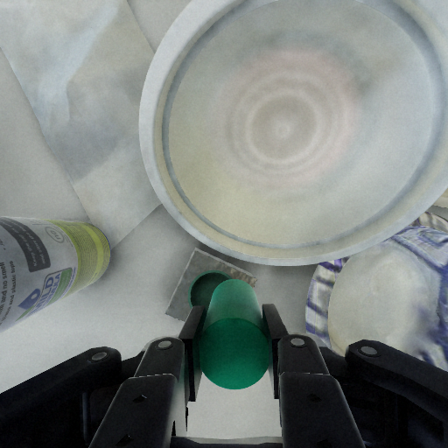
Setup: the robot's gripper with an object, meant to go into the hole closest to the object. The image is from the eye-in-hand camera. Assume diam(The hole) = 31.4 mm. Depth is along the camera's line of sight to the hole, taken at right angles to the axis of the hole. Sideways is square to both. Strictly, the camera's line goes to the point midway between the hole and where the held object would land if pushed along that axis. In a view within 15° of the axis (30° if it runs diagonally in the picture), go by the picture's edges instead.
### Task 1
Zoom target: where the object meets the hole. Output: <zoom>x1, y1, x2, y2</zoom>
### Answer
<zoom>150, 230, 300, 380</zoom>
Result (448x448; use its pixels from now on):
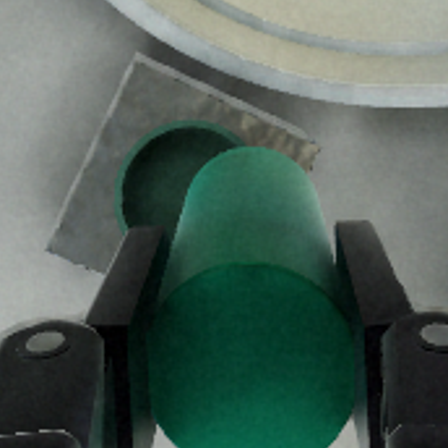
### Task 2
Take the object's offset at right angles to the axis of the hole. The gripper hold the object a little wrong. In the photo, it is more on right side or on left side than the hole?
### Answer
Right side
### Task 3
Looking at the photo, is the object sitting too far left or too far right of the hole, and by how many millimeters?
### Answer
Too far right, 11.4 mm
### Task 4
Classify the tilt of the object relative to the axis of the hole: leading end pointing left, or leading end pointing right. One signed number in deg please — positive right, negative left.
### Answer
10
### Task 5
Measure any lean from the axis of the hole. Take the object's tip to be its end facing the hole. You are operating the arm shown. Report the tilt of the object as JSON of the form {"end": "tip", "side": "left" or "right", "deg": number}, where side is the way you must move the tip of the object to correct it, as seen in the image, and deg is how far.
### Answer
{"end": "tip", "side": "left", "deg": 10}
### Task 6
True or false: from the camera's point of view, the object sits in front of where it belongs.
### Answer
False
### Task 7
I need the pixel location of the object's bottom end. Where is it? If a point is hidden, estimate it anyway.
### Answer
(252, 213)
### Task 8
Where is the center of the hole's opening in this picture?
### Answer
(189, 195)
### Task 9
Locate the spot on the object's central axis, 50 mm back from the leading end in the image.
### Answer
(251, 335)
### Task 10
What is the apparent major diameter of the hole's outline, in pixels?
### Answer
139 px
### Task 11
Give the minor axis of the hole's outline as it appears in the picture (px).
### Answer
133 px
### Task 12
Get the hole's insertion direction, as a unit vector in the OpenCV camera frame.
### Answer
[-0.12, 0.02, 0.99]
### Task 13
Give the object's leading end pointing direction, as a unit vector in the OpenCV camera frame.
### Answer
[0.05, -0.03, 1.00]
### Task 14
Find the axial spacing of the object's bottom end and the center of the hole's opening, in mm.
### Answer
11.8 mm
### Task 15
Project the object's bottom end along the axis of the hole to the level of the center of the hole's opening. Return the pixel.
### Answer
(243, 197)
